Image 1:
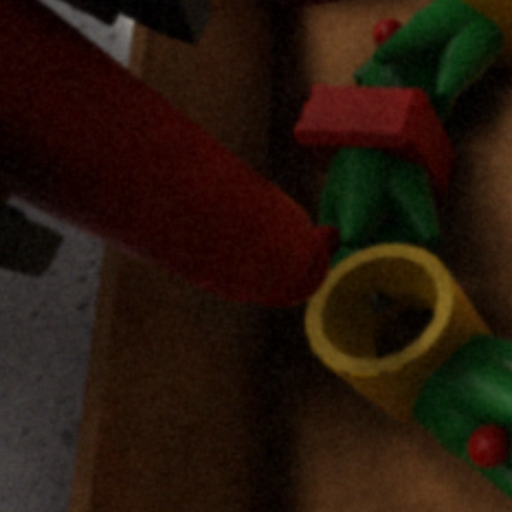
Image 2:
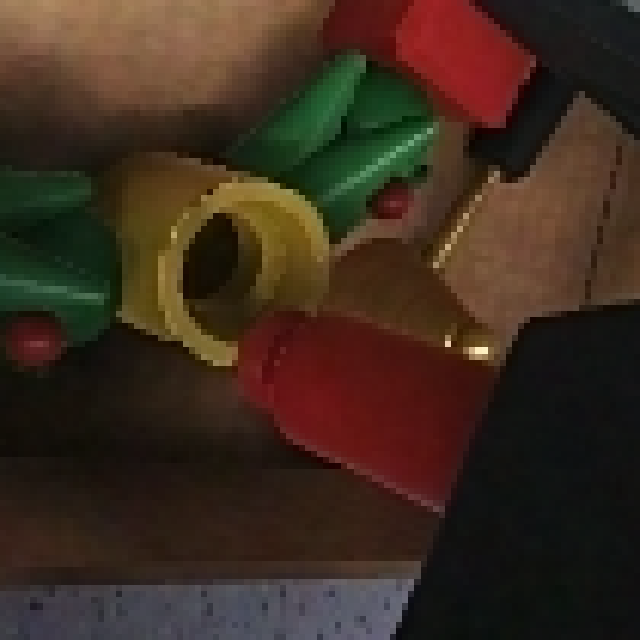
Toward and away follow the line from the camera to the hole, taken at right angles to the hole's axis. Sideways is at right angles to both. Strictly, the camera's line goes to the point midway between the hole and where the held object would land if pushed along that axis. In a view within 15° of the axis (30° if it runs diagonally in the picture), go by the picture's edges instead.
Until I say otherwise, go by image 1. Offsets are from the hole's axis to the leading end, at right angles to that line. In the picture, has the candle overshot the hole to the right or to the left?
It has overshot to the left.

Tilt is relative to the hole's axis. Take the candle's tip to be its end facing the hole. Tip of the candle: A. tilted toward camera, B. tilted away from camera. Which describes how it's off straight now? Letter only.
B

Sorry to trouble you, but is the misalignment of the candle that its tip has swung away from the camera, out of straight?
Yes

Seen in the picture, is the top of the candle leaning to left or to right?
left

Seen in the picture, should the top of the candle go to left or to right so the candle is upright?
right

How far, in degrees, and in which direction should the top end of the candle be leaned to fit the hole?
6.1° to the right
